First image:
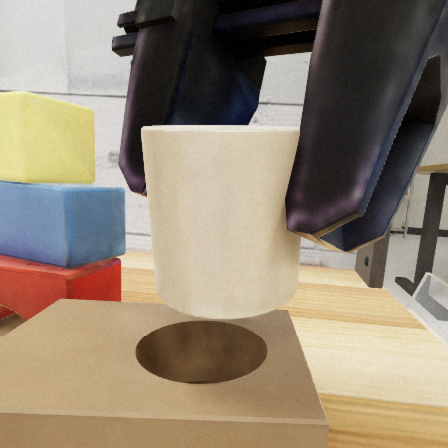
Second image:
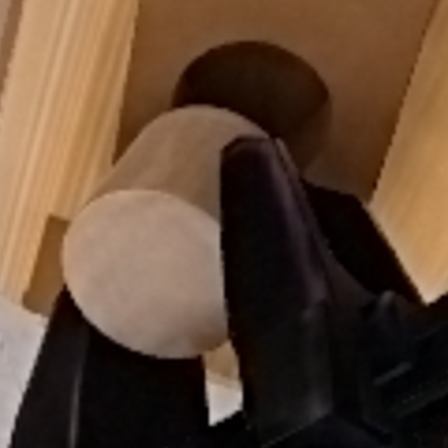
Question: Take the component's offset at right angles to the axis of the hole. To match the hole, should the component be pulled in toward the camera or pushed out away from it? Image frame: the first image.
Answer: Pushed out

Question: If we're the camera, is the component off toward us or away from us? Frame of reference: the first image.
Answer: toward us

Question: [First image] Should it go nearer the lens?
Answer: No

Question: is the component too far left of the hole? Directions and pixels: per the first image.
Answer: no

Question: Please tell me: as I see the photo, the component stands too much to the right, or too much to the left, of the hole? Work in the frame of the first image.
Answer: Too much to the right

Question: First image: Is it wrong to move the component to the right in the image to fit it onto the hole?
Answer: Yes

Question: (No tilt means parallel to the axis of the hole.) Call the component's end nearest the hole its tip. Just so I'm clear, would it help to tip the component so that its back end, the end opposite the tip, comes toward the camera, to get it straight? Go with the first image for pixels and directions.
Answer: No

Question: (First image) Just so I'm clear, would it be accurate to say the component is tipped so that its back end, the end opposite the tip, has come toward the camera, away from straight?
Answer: Yes

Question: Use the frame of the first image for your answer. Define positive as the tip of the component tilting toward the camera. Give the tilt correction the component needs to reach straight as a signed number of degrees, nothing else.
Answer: 9

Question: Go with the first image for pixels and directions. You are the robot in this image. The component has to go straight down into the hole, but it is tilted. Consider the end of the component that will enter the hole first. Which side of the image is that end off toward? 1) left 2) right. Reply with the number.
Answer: 2

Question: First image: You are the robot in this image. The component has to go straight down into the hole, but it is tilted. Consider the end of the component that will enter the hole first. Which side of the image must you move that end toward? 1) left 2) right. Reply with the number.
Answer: 1
